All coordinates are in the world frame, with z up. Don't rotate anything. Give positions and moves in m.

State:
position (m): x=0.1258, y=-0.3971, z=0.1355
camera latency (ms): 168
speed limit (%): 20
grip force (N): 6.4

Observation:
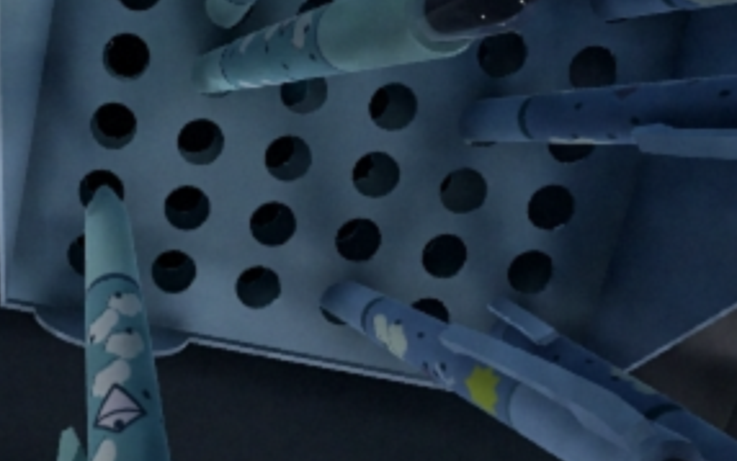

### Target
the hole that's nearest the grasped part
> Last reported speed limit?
20%

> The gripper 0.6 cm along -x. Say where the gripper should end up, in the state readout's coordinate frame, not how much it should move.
x=0.1198, y=-0.3971, z=0.1355
